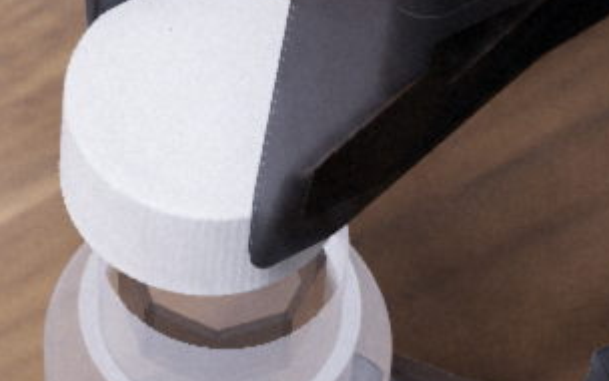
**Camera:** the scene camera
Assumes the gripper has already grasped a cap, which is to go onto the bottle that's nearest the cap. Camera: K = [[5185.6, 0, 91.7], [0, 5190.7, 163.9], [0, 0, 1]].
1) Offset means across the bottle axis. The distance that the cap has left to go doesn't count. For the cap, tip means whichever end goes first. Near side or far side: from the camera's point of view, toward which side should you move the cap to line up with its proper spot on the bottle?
Near side
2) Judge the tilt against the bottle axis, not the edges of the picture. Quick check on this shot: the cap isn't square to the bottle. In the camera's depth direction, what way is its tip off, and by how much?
Toward the camera, 3°
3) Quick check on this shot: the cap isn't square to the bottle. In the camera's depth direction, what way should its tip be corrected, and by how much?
Away from the camera, 3°
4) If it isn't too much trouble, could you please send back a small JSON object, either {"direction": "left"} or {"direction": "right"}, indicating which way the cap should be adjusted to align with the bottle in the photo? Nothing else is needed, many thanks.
{"direction": "right"}
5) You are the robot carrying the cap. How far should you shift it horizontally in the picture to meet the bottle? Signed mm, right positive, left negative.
+2.9 mm
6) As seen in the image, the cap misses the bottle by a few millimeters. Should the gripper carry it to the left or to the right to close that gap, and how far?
To the right, 2.9 mm
